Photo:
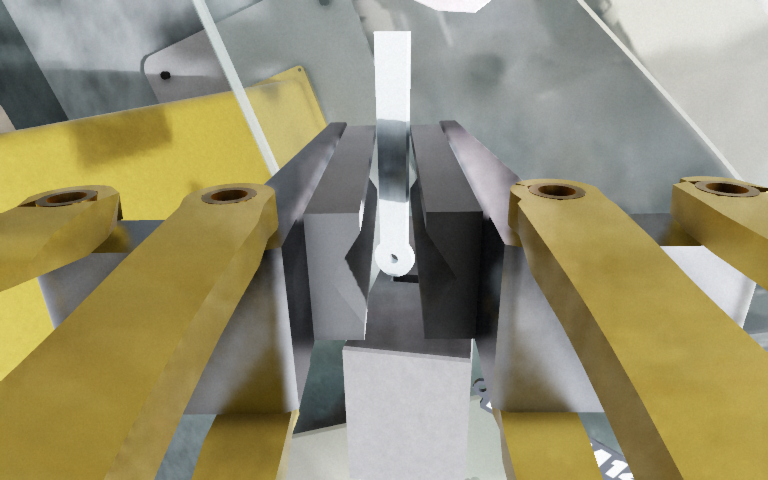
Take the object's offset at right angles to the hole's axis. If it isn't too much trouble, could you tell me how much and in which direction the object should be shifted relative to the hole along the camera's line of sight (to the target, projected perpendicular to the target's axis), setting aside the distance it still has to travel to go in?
3 mm toward the camera
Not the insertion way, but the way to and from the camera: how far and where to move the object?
3 mm closer to the camera
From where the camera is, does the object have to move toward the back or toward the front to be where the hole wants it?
front
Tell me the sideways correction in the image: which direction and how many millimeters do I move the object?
Right, 6 mm
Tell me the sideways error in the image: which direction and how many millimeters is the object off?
Left, 6 mm
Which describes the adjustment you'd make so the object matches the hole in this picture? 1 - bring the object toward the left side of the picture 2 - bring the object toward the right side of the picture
2
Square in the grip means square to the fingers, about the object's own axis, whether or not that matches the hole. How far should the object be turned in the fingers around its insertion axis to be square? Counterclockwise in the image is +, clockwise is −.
22.0°
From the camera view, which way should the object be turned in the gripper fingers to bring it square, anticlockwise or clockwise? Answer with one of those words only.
anticlockwise
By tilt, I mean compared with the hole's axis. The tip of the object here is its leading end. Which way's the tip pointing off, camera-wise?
Away from the camera.
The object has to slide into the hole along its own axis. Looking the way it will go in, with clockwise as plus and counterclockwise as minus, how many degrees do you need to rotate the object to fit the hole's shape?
-11.8°
